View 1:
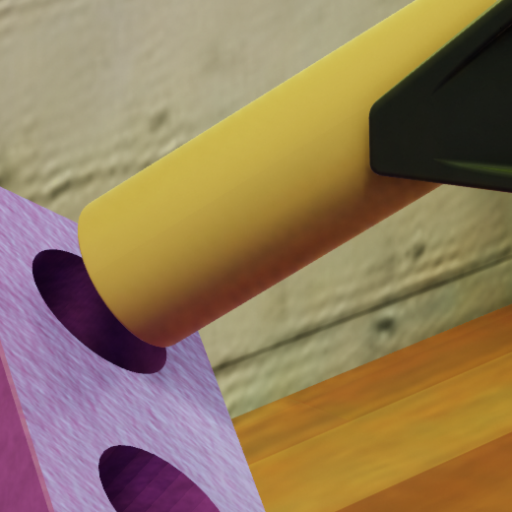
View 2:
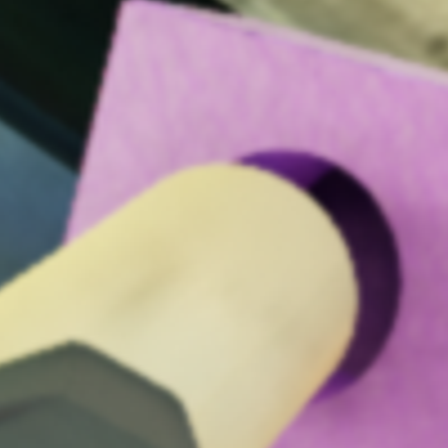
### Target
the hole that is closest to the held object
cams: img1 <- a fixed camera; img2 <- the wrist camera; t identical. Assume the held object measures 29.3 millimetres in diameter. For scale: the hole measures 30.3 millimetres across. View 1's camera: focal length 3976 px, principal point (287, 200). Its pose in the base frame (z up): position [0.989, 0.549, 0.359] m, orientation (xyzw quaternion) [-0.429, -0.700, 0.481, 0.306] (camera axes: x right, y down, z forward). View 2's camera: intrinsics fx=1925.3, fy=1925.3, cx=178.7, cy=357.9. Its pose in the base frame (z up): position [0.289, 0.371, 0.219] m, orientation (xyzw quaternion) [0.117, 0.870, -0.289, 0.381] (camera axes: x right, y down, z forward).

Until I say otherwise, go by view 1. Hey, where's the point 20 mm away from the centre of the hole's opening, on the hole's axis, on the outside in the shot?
(168, 234)

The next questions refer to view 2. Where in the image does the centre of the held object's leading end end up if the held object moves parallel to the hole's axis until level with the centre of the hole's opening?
(269, 284)

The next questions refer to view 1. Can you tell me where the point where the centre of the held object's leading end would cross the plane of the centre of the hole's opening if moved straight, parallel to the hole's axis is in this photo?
(96, 312)

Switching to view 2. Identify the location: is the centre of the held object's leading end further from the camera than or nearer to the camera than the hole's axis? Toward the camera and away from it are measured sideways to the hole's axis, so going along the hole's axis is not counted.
Further

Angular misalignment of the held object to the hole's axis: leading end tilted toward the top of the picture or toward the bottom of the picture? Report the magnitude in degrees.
Up, 15 degrees

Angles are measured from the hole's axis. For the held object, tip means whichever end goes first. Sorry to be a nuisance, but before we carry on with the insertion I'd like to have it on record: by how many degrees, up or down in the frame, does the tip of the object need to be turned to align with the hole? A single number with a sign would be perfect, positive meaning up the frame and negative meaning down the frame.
-15°

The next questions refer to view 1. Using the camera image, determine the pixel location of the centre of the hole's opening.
(99, 311)

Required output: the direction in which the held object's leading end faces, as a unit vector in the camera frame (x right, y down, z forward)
[-0.78, 0.47, 0.40]

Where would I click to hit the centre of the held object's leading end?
(129, 275)

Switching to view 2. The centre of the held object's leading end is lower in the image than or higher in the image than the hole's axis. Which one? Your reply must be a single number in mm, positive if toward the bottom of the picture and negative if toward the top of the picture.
0.5

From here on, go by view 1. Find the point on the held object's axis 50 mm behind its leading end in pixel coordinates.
(351, 140)

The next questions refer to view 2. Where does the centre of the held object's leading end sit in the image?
(233, 288)

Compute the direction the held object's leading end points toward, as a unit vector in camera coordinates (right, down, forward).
[0.35, -0.32, 0.88]

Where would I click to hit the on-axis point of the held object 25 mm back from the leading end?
(155, 359)

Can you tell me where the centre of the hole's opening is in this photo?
(280, 279)

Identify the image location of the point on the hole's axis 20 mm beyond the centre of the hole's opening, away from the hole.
(204, 287)

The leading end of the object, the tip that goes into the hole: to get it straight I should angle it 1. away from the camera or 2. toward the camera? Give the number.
2

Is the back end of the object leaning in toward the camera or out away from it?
toward

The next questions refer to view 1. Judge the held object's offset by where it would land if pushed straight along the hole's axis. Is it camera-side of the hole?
Yes.
